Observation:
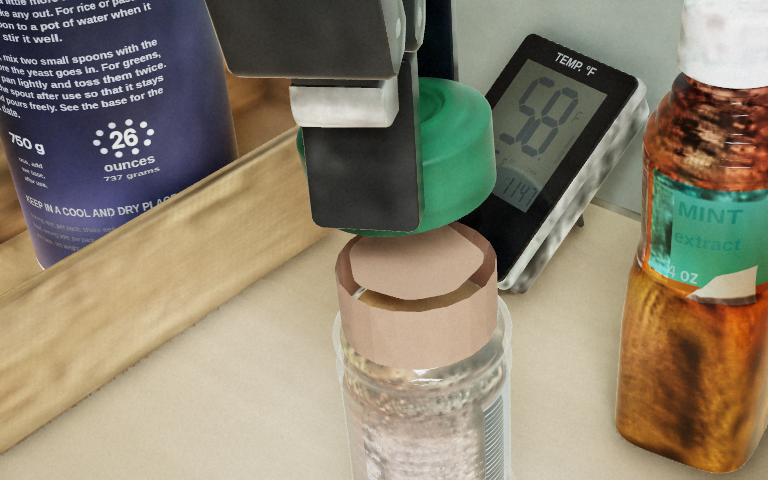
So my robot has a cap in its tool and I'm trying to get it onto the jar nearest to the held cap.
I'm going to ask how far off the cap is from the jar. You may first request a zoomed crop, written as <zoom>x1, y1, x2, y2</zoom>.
<zoom>220, 70, 510, 360</zoom>
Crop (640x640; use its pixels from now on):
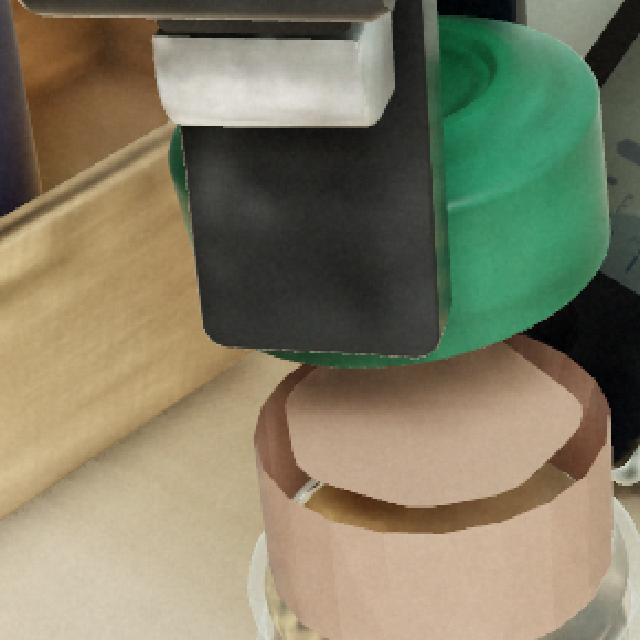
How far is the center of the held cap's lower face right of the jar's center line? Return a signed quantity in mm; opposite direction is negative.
-1.0
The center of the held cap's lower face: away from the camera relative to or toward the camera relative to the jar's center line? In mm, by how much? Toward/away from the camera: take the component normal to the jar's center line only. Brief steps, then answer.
Lower end at (406,256), jar at (428,413)
Gap along the axis ≈ 14.9 mm
Pushed straight on, it lands at (415,380)
Its miss has a component of 33.7 px away from the camera
Scale that way ≈ 5.73 px/mm
Offset = 33.7 / 5.73 = 5.9 mm
So: 5.9 mm away
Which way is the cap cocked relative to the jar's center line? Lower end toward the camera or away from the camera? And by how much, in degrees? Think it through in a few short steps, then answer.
If it were straight, the cap would be seen about 58° from end-on
It's seen about 60° from end-on
Its rear end leans 60 - 58 = 2° away from the camera, so its lower end points toward the camera
So: 2° toward
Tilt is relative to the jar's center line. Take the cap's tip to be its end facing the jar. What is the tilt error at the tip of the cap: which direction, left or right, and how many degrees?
Right, 5°
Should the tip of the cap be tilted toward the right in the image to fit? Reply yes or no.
no
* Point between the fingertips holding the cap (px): (377,218)
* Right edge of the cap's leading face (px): (610,225)
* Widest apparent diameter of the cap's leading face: 410 px
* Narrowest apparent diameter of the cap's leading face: 206 px
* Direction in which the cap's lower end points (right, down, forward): [0.16, 0.83, 0.54]
